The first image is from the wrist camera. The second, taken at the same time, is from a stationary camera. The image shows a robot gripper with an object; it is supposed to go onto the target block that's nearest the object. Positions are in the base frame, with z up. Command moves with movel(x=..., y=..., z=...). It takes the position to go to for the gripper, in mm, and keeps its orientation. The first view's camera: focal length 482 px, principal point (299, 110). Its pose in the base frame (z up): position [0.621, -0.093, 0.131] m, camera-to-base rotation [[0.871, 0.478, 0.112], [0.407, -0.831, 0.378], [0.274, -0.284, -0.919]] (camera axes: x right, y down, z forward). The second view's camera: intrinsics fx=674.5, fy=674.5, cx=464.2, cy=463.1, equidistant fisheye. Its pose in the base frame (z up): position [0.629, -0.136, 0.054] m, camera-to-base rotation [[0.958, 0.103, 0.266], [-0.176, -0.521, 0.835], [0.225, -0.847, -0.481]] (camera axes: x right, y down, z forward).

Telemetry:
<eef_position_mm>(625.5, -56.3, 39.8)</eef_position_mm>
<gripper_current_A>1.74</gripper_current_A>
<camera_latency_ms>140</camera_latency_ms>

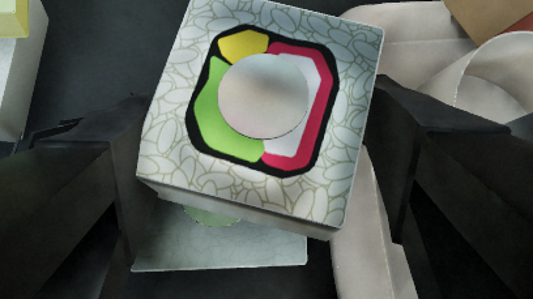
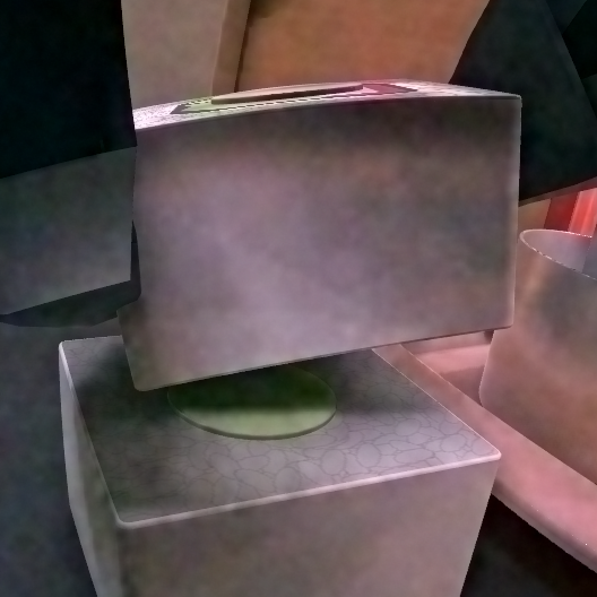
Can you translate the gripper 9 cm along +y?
movel(x=625.5, y=33.7, z=39.8)
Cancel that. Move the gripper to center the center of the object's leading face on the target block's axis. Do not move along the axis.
movel(x=622.2, y=-68.3, z=39.8)
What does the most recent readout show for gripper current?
1.74 A
